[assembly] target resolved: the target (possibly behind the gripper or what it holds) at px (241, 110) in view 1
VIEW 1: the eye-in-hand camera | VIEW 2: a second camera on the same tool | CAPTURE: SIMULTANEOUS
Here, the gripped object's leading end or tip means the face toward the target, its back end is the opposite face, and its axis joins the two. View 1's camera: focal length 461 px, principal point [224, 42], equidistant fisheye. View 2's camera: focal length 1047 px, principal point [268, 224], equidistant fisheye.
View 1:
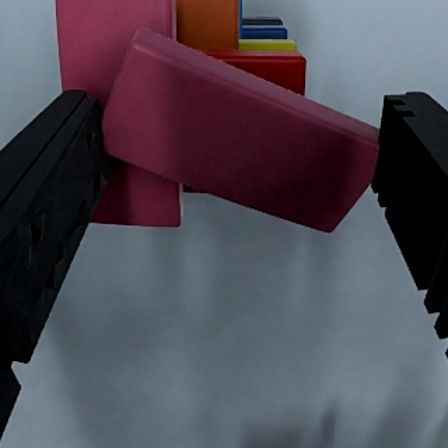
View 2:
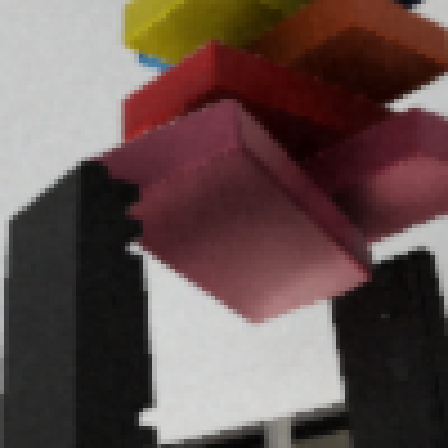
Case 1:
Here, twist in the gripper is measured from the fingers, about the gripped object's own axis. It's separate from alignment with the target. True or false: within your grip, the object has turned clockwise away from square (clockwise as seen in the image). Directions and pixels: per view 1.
True

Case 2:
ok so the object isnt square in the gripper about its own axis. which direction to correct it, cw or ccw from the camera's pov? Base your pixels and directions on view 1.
ccw

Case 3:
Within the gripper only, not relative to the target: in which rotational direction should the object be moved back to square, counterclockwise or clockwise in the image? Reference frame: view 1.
Counterclockwise

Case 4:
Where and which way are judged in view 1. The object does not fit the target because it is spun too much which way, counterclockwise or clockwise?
clockwise

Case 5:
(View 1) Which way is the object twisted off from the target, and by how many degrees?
Clockwise, 24°

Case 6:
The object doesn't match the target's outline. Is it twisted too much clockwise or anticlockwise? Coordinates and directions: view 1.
clockwise

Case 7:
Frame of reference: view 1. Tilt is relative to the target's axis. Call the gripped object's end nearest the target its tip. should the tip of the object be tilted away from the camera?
yes

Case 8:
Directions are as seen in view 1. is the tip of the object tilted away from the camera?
no
